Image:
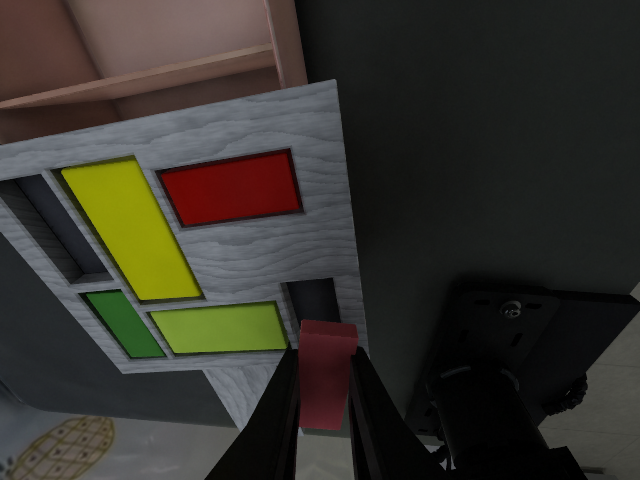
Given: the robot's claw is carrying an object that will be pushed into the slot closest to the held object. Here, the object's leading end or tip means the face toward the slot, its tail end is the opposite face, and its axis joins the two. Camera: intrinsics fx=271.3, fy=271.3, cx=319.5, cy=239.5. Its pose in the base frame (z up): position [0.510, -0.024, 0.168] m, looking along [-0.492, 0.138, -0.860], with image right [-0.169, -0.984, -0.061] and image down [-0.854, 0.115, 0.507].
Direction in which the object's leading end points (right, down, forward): [0.00, -0.34, 0.94]
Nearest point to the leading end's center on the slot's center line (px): [311, 363]
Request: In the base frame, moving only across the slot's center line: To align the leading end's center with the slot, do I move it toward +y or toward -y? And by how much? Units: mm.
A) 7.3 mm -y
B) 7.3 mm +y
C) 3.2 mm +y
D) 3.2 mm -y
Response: C
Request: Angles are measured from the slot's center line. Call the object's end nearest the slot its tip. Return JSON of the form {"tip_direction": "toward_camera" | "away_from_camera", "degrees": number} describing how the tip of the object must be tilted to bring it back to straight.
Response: {"tip_direction": "toward_camera", "degrees": 11}
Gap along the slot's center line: 19.9 mm
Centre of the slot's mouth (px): [315, 322]
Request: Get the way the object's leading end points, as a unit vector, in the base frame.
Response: [-0.17, 0.09, -0.98]
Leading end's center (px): [321, 368]
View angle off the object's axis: 45°
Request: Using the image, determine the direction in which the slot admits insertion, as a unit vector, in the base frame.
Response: [0.00, 0.00, -1.00]
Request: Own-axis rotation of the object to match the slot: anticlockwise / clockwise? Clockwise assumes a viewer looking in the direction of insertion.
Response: Anticlockwise
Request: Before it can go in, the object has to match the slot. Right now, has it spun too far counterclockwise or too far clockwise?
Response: clockwise
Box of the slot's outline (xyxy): [278, 277, 347, 358]
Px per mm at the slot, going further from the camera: 1.6
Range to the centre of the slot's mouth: 12.2 cm
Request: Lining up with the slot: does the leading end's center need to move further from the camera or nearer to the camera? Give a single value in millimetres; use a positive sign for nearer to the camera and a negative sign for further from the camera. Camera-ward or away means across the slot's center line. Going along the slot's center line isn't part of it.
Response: 2.5
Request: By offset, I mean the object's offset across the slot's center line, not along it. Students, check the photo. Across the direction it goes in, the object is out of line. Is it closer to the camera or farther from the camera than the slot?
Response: Farther
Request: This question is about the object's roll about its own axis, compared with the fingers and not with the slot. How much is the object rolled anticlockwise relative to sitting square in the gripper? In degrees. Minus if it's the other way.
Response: -7
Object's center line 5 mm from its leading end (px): [322, 380]
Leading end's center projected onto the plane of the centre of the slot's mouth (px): [324, 327]
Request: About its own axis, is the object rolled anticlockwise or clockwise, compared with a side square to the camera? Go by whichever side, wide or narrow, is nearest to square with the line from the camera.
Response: Clockwise
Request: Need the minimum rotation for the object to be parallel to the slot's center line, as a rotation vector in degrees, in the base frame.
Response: [-5, -10, 0]
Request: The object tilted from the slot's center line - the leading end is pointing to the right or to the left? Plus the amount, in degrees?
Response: Left, 3°
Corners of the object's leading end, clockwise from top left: [301, 318], [356, 323], [339, 412], [291, 408]
